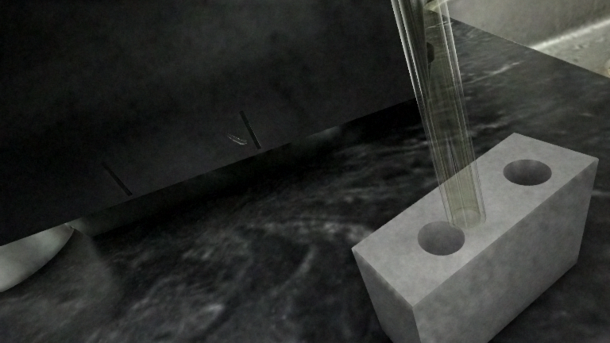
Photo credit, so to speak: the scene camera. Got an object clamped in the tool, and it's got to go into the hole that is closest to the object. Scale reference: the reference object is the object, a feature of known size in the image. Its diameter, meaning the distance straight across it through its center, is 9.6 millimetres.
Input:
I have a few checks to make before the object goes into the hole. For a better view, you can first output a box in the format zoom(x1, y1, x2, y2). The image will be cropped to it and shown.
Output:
zoom(390, 90, 580, 280)
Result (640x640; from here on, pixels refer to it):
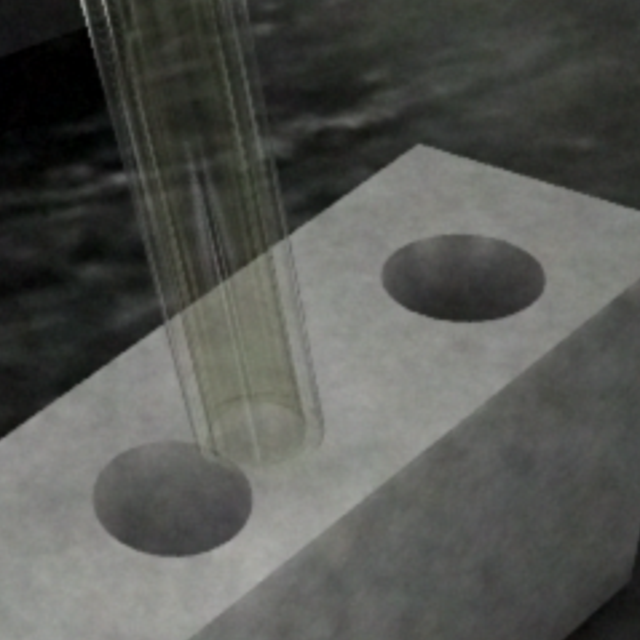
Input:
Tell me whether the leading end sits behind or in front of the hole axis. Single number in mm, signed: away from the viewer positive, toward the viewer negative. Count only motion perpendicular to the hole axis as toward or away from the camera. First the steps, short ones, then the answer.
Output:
Leading end at (258, 433), hole at (170, 496)
Gap along the axis ≈ 3.5 mm
Pushed straight in, it lands at (260, 462)
Its miss has a component of 30.8 px away from the viewer
Scale that way ≈ 9.31 px/mm
Offset = 30.8 / 9.31 = 3.3 mm
Answer: 3.3
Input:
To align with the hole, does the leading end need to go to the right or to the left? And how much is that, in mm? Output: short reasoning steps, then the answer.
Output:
Leading end at (258, 433), hole at (170, 496)
Gap along the axis ≈ 3.5 mm
Pushed straight in, it lands at (260, 462)
Its miss has a component of 93.4 px to the right
Scale that way ≈ 13.16 px/mm
Offset = 93.4 / 13.16 = 7.1 mm
Answer: Left, 7.1 mm
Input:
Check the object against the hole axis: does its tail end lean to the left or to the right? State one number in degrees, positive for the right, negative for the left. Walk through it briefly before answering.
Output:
Leading end at (258, 433)
30 mm back along its center line: (186, 111)
If it were straight, that would be at (234, 122)
The difference has a component of 45.3 px to the left
At about 16.28 px/mm, that's 45.3 / 16.28 = 2.8 mm
Its tail end leans asin(2.8 / 30) = 5° that way, so its leading end points to the right
Answer: -5
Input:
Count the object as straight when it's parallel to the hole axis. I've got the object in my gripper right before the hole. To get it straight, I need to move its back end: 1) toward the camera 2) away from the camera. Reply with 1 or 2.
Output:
1
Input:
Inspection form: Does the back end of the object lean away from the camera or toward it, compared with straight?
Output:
The back end leans 5° away from the camera.
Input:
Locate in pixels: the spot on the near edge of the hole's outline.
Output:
(174, 557)
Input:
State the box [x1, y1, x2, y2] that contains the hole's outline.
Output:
[92, 441, 252, 557]
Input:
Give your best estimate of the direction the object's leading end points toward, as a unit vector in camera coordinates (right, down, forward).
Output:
[0.38, 0.81, 0.45]
